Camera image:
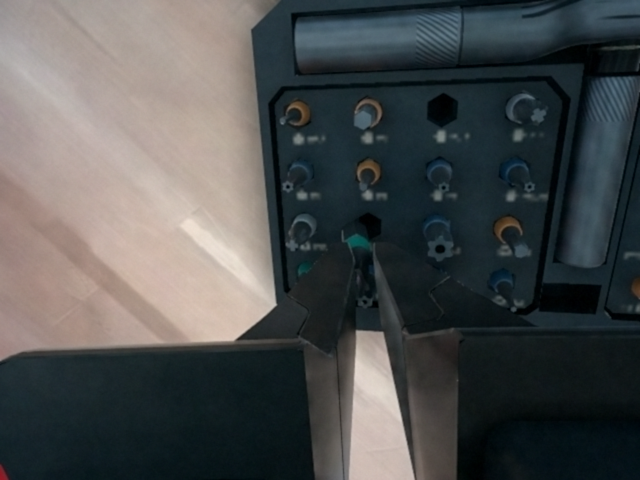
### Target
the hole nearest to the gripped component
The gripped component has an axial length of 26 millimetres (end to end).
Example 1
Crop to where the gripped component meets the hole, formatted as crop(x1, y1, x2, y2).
crop(290, 180, 400, 290)
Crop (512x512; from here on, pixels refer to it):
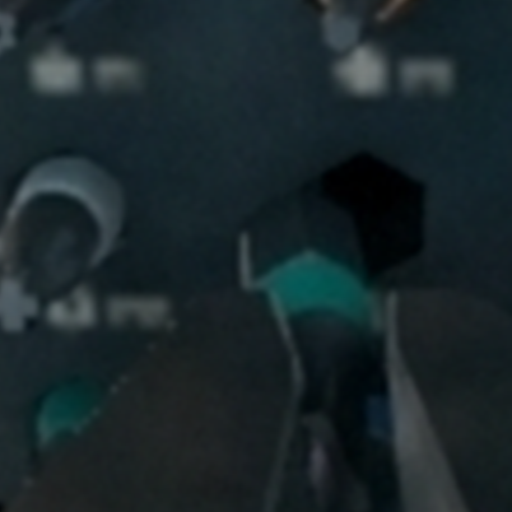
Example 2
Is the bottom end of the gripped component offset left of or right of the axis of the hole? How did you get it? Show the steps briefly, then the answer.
Leading end at x=296, y=239, hole at x=363, y=216
Gap along the axis ≈ 1.3 mm
Pushed straight in, it lands at x=298, y=232
Its miss has a component of 59.1 px left
Scale that way ≈ 17.06 px/mm
Offset = 59.1 / 17.06 = 3.5 mm
Final answer: left
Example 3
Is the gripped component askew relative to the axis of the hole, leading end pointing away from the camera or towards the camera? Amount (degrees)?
towards, 1 deg
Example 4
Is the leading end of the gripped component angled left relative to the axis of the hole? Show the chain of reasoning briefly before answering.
Leading end at x=296, y=239
20 mm back along its center line: x=328, y=406
If it were straight, that would be at x=253, y=380
The difference has a component of 79.0 px right
At about 20.18 px/mm, that's 79.0 / 20.18 = 3.9 mm
Its rear end leans asin(3.9 / 20) = 11° that way, so its leading end points left
Final answer: yes
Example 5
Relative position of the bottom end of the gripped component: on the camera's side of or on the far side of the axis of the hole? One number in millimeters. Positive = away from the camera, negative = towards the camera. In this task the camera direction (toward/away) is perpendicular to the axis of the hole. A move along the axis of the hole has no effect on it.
2.0
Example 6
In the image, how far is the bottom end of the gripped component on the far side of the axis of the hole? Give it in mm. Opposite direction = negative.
2.0
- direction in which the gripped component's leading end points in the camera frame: [-0.01, -0.43, 0.90]
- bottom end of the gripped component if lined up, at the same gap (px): x=362, y=223
